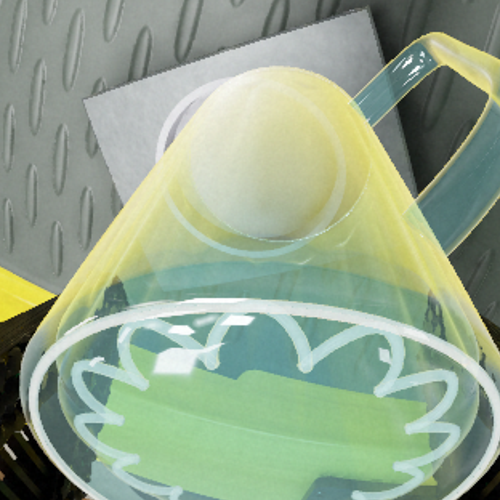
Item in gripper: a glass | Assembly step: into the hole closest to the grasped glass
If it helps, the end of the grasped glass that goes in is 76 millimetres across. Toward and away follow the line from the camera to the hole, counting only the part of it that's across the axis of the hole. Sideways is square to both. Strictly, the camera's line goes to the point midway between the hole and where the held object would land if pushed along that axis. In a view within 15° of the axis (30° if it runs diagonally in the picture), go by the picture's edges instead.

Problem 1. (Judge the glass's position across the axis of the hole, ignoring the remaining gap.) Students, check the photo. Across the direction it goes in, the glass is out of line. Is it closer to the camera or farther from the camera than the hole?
Closer
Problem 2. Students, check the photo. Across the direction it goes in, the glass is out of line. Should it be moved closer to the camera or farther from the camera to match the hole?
Farther
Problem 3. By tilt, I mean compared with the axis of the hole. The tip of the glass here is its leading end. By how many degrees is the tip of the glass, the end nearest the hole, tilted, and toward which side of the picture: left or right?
5° to the left
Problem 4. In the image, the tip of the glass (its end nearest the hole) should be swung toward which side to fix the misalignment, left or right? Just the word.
right
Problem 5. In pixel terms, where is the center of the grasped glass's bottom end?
[279, 160]
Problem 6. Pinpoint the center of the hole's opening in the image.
[247, 173]
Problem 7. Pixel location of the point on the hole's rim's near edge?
[283, 93]
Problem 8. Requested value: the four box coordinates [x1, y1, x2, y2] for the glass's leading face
[186, 66, 373, 242]
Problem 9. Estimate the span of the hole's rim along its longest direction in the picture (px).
178 px
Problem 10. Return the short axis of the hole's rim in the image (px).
162 px
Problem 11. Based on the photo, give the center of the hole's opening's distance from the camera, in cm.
19.0 cm
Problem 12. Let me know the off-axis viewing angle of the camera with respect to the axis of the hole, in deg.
24 degrees
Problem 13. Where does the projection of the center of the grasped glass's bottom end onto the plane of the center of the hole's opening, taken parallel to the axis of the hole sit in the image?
[281, 155]
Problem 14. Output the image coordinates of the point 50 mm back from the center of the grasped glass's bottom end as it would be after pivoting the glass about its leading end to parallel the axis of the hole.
[259, 216]
